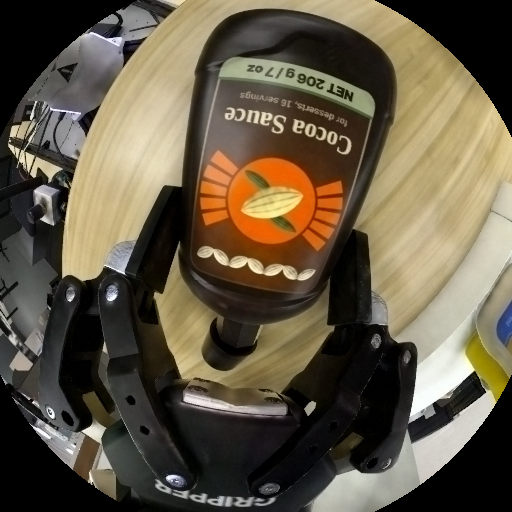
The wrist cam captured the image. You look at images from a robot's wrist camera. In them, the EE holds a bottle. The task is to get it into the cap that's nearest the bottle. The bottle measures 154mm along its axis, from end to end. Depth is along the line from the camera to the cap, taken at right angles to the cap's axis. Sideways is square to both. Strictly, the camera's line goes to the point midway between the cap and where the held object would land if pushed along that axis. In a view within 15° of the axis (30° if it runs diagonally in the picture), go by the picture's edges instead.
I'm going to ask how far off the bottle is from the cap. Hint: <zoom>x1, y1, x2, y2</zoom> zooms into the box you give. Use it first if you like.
<zoom>150, 160, 390, 400</zoom>
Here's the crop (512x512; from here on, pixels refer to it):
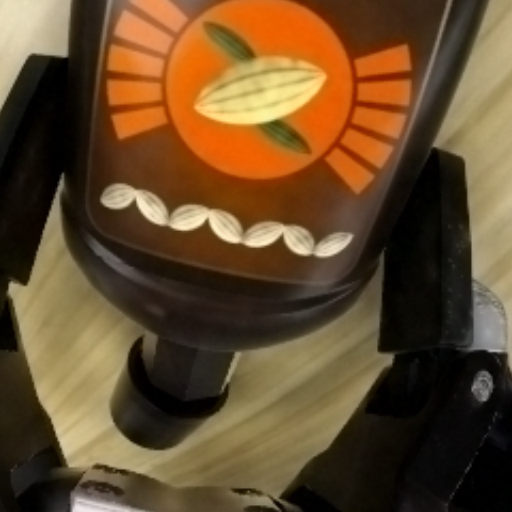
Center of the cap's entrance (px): [180, 371]
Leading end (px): [188, 363]
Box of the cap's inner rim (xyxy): [134, 333, 223, 413]
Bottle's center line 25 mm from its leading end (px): [204, 298]
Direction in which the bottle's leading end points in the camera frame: [-0.21, 0.86, 0.46]
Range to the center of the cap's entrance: 12.1 cm
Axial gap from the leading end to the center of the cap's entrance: 4 mm
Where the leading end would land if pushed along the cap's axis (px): [182, 371]
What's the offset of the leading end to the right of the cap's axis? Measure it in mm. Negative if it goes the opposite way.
0
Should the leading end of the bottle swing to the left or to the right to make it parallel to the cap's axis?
Left
